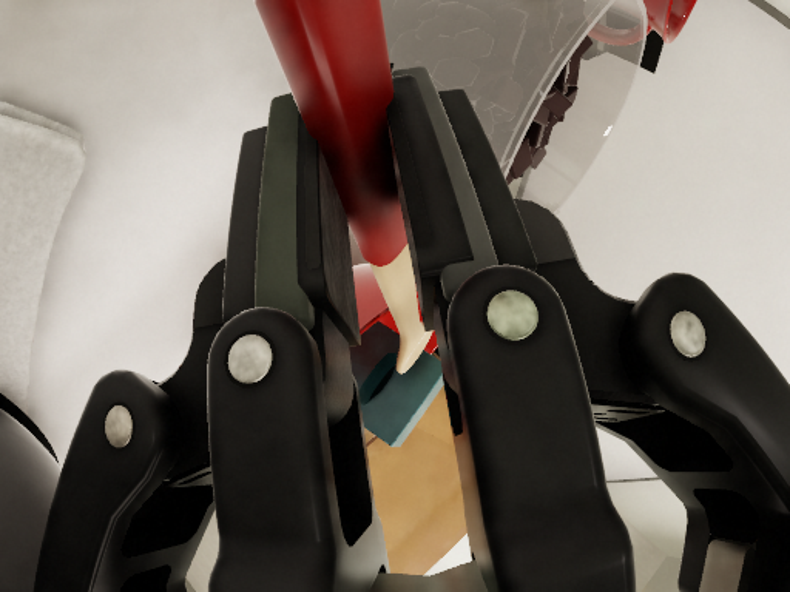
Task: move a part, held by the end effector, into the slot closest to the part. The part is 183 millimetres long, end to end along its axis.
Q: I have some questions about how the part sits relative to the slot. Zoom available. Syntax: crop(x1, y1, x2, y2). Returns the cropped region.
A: crop(290, 190, 520, 420)
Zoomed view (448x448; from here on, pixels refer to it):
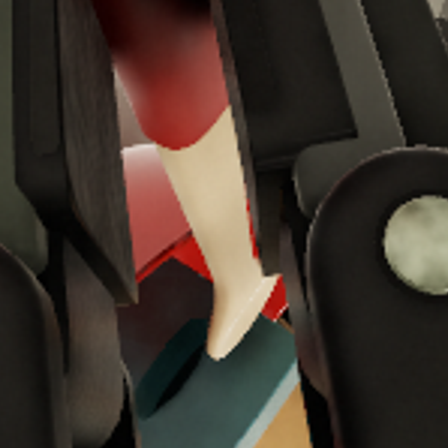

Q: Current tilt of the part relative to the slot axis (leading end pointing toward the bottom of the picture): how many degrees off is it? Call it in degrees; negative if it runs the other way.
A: -1

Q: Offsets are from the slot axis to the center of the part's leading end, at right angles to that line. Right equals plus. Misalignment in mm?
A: 22 mm

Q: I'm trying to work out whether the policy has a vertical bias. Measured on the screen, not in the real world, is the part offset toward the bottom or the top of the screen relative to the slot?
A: Top
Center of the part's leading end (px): (247, 321)
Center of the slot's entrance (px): (172, 368)
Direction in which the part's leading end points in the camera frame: [0.11, 0.37, 0.92]

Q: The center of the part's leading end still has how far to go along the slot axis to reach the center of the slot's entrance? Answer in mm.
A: Unclear when looking along the axis: roughly 1 to 23 mm. A side view would help.
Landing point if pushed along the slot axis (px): (248, 326)
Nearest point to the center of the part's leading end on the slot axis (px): (168, 364)
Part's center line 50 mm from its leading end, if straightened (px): (232, 264)
